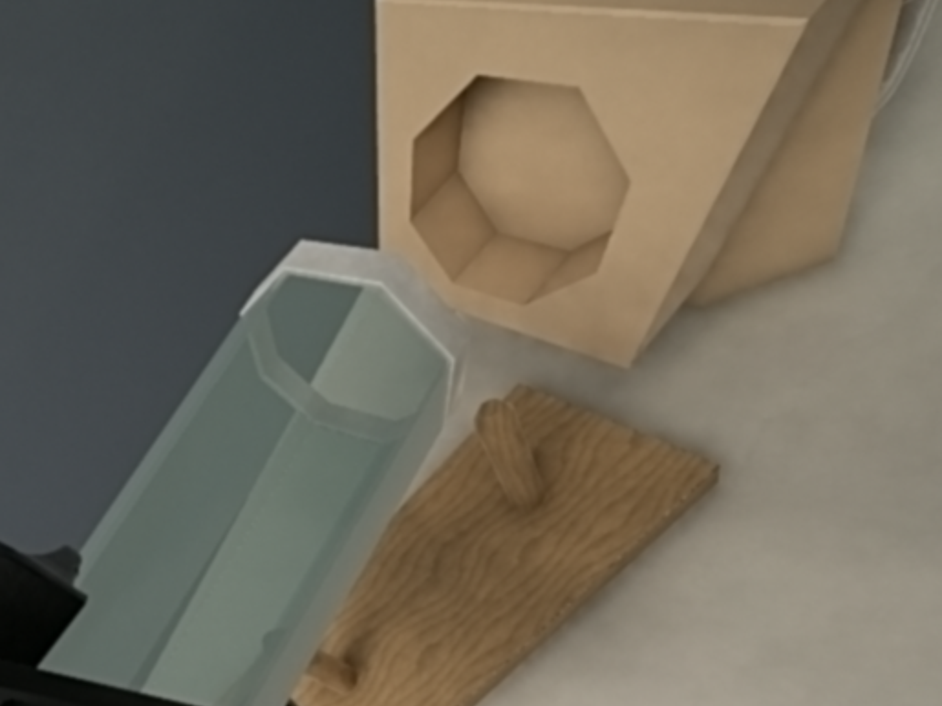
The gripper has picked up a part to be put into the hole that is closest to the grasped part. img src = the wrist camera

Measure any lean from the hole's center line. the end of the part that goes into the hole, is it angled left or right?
left
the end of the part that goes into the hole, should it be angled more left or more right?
right
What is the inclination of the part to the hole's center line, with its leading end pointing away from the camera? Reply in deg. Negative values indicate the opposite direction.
+5
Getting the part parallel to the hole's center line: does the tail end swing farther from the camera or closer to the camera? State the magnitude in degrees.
5° farther
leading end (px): (356, 344)
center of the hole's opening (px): (502, 205)
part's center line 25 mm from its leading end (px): (323, 397)
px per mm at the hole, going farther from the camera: 2.6
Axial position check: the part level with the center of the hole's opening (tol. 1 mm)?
no
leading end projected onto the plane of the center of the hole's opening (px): (490, 196)
